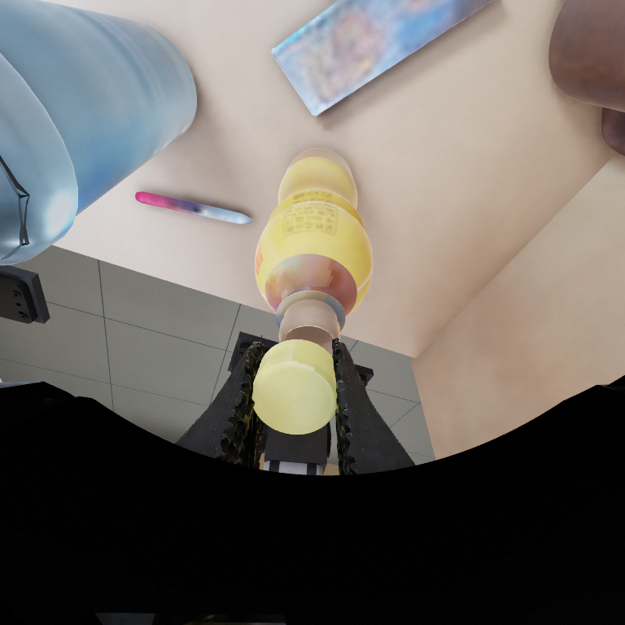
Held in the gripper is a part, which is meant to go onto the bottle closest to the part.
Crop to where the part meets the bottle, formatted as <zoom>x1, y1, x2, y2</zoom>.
<zoom>210, 270, 380, 440</zoom>
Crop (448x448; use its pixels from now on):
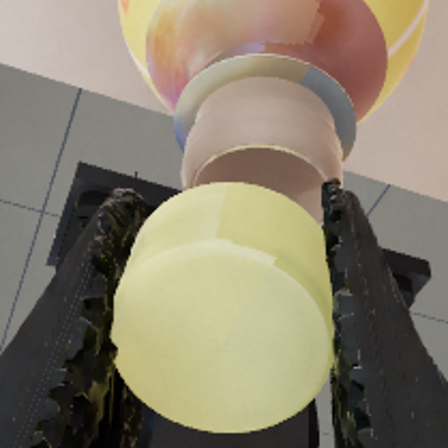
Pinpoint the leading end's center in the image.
(233, 274)
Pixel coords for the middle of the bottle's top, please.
(260, 195)
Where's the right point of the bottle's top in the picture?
(337, 201)
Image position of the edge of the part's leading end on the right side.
(337, 284)
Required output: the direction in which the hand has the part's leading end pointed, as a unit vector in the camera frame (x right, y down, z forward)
[0.06, -0.35, 0.93]
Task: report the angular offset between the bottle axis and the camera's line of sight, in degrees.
47
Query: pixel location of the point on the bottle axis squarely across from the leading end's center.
(255, 279)
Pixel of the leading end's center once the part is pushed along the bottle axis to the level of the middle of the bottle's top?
(241, 191)
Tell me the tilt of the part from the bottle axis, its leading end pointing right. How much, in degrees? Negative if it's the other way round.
3
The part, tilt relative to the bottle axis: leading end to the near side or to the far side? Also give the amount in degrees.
21° to the far side
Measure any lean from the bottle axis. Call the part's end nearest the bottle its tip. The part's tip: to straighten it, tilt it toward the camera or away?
Toward, by 21°.
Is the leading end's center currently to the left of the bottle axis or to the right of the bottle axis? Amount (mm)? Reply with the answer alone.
3 mm left
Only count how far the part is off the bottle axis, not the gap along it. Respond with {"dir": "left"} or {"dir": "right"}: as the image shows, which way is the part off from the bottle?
{"dir": "left"}
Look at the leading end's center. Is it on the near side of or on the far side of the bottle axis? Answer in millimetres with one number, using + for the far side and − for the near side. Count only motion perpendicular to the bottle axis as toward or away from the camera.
-1
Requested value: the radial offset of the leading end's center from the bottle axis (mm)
3
